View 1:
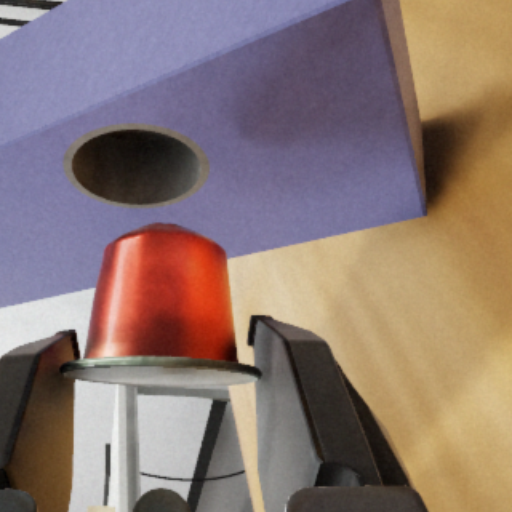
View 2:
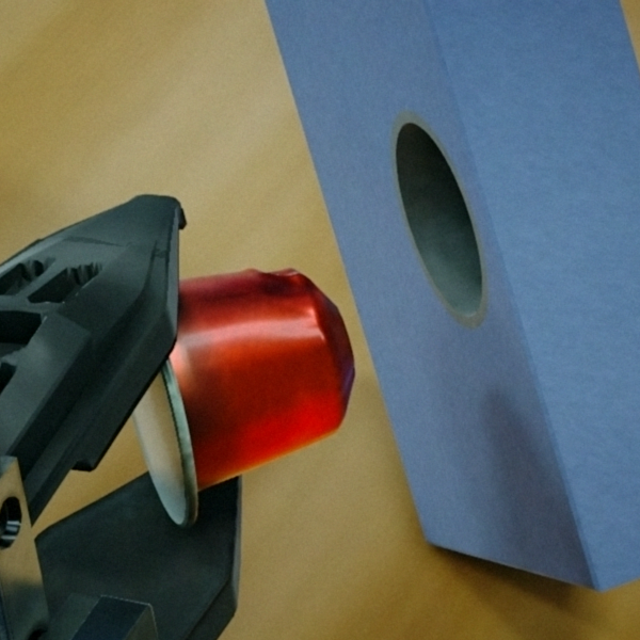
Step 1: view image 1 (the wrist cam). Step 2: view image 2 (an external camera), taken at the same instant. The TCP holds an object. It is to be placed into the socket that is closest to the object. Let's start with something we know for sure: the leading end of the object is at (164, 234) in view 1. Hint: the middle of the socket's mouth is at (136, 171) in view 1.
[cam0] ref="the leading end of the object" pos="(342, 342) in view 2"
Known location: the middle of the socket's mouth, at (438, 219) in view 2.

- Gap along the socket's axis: 20 mm
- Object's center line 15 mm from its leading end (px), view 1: (161, 312)
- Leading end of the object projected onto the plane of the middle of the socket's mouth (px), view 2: (475, 297)
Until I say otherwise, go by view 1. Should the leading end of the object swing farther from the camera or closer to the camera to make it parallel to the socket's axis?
Farther
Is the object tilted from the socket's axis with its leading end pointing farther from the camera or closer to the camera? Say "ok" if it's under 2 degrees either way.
Closer
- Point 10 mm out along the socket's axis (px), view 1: (135, 214)
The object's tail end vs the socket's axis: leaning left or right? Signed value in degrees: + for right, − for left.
-0.4
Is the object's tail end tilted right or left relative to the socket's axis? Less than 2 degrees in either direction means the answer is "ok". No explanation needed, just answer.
ok
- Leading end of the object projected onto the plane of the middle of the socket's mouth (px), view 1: (165, 139)
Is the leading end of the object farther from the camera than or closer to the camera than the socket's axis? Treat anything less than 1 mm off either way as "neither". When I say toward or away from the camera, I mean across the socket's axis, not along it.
Closer
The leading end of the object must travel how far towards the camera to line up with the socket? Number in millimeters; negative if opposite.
-11
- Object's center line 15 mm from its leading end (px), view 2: (235, 370)
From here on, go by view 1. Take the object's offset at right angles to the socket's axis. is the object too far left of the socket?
no
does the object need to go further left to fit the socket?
yes
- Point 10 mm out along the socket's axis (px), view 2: (371, 242)
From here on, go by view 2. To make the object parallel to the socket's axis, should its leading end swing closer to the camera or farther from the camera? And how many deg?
4.5 degrees farther
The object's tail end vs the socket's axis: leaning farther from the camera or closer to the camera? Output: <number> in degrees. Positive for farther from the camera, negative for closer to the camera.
4.5
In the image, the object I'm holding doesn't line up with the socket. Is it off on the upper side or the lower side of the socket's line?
lower
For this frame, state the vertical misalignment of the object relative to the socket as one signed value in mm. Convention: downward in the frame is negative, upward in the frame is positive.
-11 mm
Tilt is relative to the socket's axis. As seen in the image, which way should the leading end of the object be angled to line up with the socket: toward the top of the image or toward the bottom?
top
